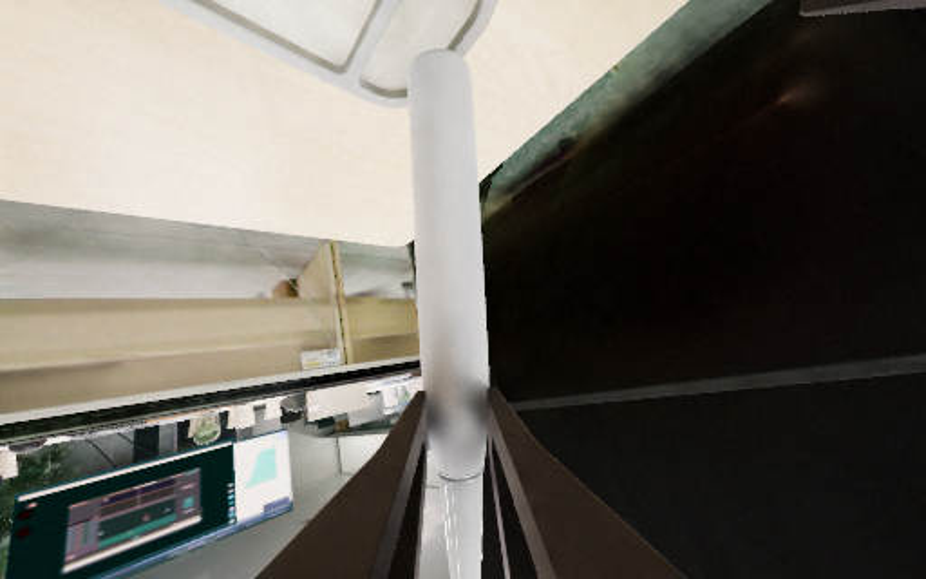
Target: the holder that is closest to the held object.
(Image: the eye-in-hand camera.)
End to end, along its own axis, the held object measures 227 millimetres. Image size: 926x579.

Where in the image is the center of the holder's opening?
(423, 37)

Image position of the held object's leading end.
(439, 73)

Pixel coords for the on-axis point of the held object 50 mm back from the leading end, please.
(445, 198)

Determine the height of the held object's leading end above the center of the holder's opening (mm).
21 mm

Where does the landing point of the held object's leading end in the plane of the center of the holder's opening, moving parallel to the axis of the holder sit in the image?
(429, 35)

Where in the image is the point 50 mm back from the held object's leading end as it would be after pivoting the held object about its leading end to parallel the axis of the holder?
(468, 182)

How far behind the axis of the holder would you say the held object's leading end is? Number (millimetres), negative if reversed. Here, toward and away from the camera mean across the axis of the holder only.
0

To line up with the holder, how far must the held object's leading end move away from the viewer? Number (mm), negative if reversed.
0

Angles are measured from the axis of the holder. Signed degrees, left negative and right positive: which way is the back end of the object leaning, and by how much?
-11°

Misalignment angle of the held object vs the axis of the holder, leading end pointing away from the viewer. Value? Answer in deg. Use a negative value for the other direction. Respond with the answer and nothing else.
-9

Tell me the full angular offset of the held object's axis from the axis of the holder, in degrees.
14 degrees
